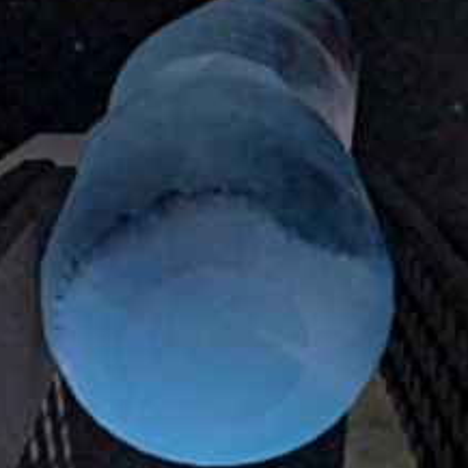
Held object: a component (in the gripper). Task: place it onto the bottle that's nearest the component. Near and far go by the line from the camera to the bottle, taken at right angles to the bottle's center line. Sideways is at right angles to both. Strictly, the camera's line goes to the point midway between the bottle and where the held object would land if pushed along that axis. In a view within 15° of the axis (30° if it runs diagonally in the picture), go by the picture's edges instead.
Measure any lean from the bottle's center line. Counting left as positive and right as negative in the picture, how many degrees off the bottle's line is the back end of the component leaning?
-9.8°

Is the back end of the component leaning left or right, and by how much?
Right, 9.8°

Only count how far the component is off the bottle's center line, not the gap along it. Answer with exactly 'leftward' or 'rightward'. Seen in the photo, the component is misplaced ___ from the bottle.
rightward

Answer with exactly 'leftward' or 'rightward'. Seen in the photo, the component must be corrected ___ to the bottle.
leftward
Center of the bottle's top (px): (181, 201)
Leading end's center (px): (218, 220)
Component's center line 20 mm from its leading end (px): (217, 291)
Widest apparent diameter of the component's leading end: 290 px
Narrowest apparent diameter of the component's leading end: 265 px
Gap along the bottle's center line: 6 mm
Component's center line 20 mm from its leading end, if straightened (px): (186, 283)
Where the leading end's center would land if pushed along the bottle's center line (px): (225, 205)
